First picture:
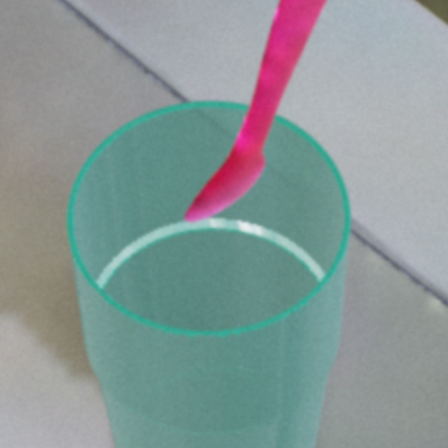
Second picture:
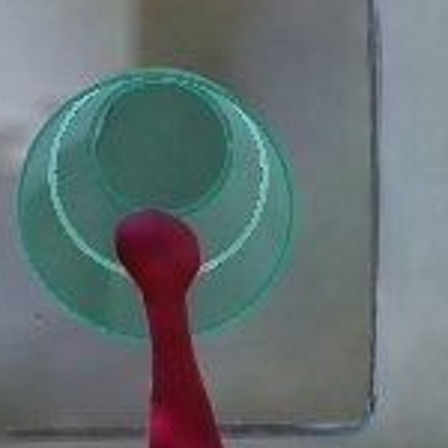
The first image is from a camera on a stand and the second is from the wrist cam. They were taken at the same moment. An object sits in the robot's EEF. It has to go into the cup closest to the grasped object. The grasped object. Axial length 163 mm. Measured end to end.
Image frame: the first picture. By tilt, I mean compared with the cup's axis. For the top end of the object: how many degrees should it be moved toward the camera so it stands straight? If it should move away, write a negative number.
-7.5°
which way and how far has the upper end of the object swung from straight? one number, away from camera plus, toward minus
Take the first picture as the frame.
-7.5°
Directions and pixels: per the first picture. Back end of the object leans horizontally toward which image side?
Right
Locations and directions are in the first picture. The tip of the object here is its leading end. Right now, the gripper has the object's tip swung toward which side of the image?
Left
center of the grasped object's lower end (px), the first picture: (208, 213)
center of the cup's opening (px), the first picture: (208, 215)
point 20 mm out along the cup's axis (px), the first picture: (207, 178)
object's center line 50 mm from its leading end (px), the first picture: (243, 138)
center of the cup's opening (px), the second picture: (155, 211)
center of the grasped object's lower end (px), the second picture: (154, 211)
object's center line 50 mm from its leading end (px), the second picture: (165, 294)
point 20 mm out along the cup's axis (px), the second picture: (153, 225)
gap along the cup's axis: 1.0 mm
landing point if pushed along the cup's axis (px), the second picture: (154, 211)
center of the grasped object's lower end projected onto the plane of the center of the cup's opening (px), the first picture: (208, 215)
